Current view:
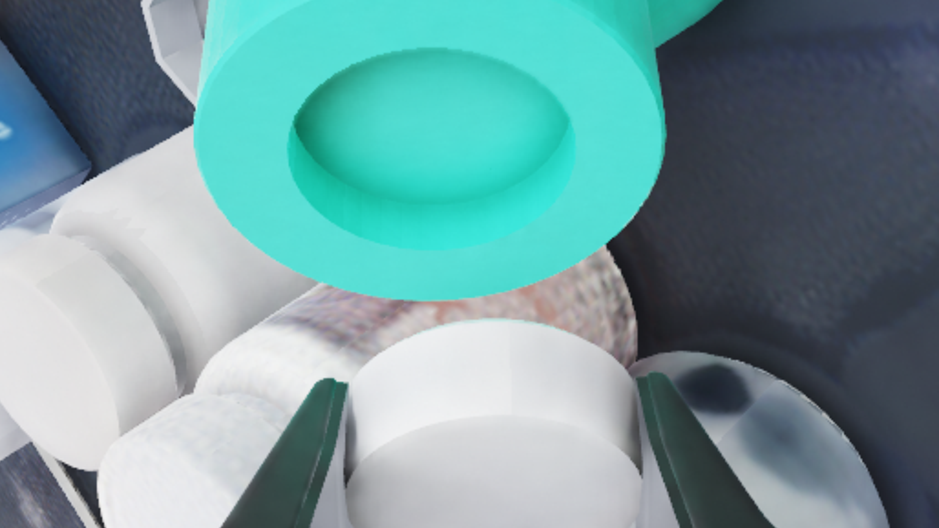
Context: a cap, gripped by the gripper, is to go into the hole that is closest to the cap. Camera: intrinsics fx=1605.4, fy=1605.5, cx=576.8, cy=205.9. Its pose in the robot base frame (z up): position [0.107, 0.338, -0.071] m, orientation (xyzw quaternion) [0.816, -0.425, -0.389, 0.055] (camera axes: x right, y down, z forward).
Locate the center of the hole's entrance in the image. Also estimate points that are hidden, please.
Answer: (433, 155)
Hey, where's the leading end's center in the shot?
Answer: (491, 400)
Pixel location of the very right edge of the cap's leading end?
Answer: (638, 396)
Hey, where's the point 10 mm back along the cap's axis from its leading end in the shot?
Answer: (493, 494)
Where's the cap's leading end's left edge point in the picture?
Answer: (342, 403)
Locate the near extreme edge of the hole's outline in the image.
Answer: (428, 47)
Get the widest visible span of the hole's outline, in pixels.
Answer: 288
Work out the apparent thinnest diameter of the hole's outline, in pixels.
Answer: 202
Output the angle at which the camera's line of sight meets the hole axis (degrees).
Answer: 45.8
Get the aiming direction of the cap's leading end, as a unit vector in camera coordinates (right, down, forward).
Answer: [-0.05, -0.74, 0.67]
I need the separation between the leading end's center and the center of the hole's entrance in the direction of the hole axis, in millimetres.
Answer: 29.9
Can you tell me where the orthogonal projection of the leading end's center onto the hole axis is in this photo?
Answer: (436, 392)
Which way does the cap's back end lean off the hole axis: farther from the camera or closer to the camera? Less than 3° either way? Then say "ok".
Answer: ok
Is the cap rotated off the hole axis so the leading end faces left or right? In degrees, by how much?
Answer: 0.9° right
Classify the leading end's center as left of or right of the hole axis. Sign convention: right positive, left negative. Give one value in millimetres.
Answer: 5.0
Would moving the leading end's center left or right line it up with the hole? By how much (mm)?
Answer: 5.0 mm left
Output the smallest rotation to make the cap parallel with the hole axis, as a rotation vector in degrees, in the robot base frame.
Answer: [1, 0, 0]
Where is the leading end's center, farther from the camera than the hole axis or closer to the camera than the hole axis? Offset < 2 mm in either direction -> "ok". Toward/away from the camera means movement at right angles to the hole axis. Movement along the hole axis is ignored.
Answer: ok
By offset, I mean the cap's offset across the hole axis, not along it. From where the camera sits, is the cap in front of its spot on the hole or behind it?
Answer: behind
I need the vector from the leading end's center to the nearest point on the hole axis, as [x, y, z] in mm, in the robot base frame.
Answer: [0.0, 3.8, 3.6]
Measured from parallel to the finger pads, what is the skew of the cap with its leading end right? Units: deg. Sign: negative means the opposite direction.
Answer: -0.4
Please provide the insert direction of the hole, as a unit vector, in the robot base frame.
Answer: [0.00, 0.68, -0.73]
